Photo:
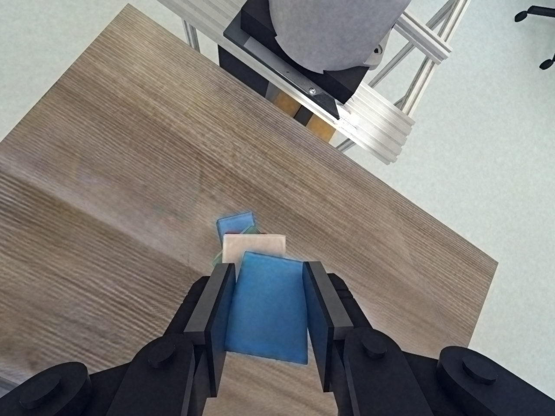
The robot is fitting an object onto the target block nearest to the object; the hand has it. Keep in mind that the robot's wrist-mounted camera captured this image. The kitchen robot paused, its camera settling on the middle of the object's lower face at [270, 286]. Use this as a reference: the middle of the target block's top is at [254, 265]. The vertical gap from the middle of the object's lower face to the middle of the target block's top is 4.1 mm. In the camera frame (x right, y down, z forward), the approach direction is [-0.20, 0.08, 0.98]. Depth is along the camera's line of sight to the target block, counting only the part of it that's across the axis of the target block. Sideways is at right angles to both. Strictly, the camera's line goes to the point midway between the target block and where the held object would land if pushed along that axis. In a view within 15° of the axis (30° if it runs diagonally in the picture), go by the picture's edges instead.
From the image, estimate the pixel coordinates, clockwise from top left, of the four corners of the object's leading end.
[245, 250], [307, 262], [295, 323], [232, 312]
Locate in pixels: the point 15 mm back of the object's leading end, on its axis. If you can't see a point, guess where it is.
[270, 298]
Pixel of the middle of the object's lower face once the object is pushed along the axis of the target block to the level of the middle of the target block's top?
[268, 284]
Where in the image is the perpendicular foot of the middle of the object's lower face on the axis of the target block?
[255, 267]
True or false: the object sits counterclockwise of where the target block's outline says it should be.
False.
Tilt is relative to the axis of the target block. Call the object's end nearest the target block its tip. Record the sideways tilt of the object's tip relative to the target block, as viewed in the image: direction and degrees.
Right, 8°
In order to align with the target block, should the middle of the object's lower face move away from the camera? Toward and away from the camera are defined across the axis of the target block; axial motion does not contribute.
No
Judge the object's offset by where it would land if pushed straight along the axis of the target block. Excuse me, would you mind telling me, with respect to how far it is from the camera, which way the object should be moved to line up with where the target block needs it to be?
Nearer the camera
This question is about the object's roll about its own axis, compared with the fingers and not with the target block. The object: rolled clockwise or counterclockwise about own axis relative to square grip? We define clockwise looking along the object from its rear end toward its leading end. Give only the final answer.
Clockwise
